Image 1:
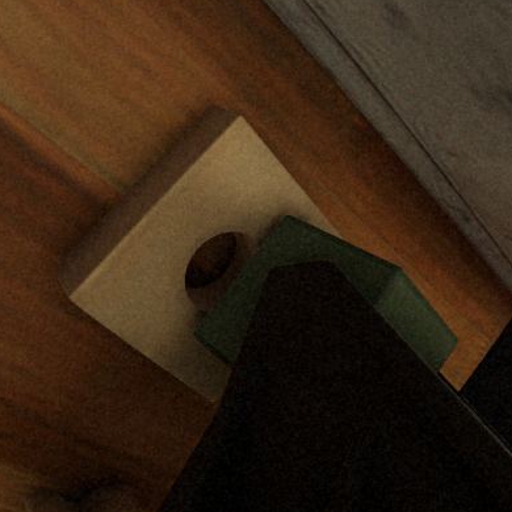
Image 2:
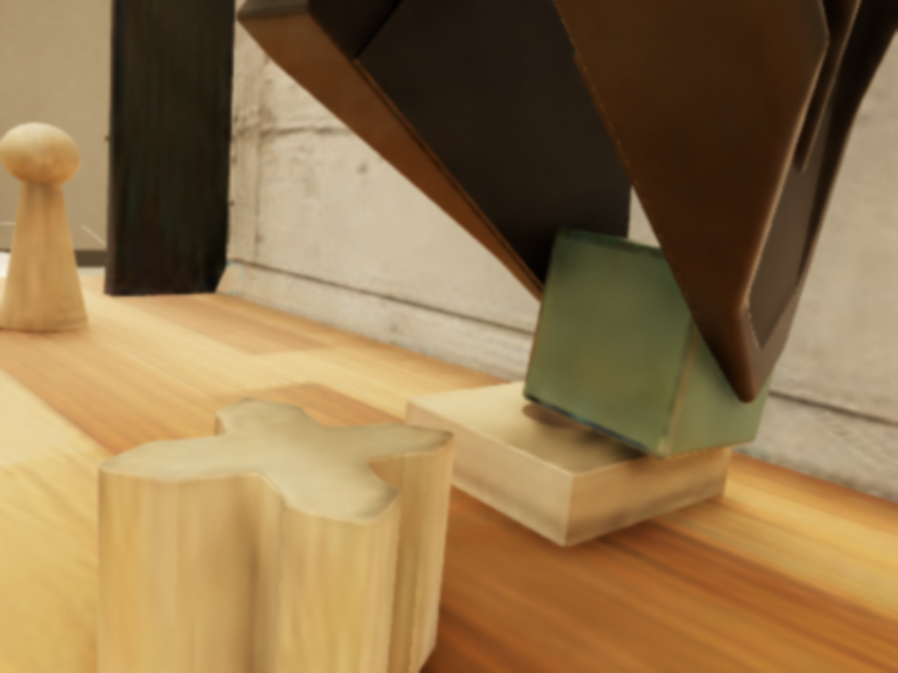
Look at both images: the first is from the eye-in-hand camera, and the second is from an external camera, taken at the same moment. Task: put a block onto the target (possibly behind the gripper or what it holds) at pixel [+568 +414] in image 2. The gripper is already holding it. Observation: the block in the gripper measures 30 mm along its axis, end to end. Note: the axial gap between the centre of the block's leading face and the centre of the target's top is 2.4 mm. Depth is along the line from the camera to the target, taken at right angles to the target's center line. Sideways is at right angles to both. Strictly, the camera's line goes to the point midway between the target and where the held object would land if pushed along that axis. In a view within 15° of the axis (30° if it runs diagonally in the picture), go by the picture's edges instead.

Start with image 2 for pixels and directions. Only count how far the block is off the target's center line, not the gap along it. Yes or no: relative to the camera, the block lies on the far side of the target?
No
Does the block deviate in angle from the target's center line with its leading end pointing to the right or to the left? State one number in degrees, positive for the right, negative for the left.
-5.1
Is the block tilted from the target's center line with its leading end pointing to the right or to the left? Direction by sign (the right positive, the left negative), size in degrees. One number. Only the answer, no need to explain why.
-5.1
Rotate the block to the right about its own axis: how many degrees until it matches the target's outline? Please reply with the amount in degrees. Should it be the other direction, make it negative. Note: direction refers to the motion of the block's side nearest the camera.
-1.5
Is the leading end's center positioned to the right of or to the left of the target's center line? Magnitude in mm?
11.8 mm right
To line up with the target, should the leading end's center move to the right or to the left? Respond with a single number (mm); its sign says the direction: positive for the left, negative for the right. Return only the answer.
11.8
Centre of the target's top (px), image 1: (227, 274)
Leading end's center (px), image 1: (279, 308)
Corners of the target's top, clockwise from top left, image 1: (240, 113), (354, 249), (217, 404), (68, 299)
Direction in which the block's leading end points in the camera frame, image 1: [-0.61, -0.20, 0.76]
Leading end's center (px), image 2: (636, 421)
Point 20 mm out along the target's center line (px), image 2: (581, 307)
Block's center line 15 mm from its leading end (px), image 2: (657, 336)
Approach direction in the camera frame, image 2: [-0.09, 0.98, 0.19]
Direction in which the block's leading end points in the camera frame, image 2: [-0.18, 0.97, 0.19]
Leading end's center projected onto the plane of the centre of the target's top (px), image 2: (634, 435)
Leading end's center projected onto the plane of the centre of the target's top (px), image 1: (272, 302)
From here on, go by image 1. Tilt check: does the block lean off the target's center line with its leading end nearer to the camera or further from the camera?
Nearer
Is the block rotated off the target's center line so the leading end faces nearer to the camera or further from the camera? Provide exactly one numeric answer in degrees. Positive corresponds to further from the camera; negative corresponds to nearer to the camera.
-3.5
